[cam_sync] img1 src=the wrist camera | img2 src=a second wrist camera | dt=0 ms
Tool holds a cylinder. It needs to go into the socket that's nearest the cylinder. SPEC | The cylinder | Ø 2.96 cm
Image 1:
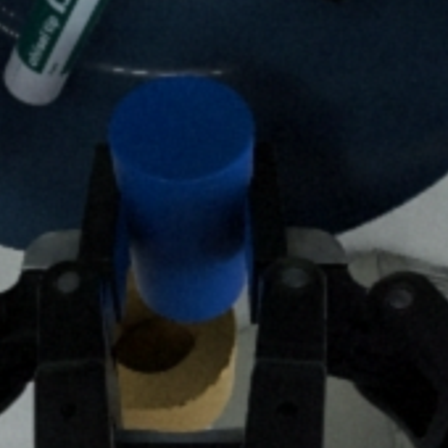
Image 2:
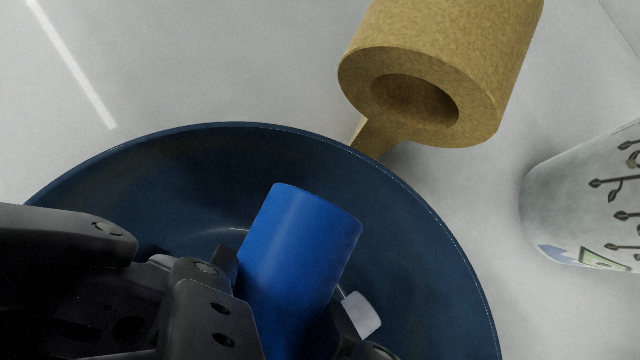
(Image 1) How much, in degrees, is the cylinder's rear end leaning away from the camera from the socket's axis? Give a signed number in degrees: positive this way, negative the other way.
4

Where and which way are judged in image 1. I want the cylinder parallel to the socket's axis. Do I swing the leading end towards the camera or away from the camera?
Away

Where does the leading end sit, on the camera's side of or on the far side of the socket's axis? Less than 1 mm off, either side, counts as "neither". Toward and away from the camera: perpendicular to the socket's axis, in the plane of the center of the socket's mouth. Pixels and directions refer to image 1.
Camera's side

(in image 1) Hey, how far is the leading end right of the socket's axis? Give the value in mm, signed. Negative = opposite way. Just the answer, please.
14.0

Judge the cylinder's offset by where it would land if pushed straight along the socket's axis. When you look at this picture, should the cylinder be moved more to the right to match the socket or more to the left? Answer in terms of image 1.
left
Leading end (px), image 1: (190, 274)
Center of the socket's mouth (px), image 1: (149, 328)
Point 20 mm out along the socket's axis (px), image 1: (144, 304)
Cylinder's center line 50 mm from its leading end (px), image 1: (182, 156)
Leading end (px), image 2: (318, 205)
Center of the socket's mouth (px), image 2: (413, 103)
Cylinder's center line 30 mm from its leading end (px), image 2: (272, 299)
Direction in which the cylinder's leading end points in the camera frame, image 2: [0.43, -0.88, 0.21]
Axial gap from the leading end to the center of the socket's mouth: 47.5 mm
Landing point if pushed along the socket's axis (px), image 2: (379, 78)
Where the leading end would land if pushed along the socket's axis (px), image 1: (194, 336)

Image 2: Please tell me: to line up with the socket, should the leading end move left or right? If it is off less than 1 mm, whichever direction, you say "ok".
Right

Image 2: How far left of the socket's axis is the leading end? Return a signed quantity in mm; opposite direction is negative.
13.6
